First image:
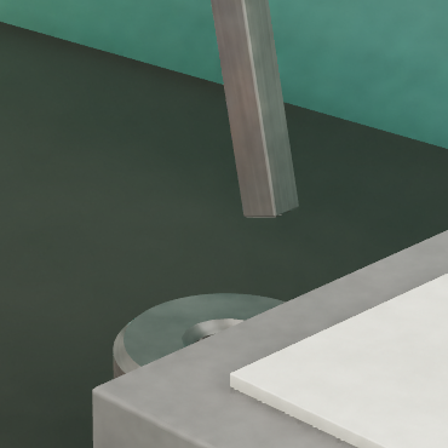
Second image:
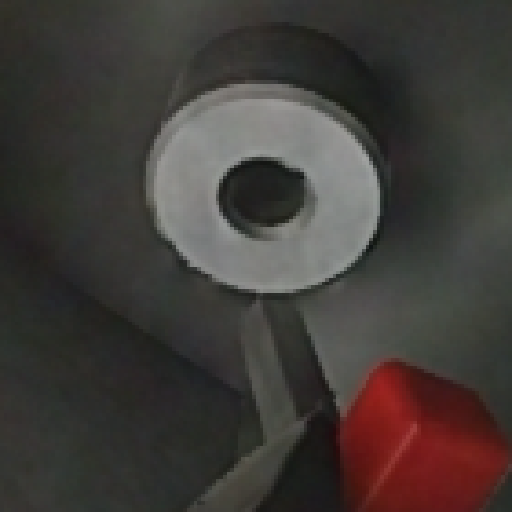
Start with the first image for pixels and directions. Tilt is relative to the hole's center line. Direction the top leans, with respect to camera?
Away from the camera.

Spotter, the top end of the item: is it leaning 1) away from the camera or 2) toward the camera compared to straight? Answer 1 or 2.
1

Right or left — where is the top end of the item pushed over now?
It is pushed over to the left.

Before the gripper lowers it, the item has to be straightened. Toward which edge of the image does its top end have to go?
Right

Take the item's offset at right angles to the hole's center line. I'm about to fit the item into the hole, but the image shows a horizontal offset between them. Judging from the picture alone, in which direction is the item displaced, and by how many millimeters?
Right, 7.9 mm.

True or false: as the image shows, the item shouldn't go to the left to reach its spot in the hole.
False

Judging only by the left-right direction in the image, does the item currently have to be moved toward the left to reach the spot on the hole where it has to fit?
Yes

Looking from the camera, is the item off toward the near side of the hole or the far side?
Far side
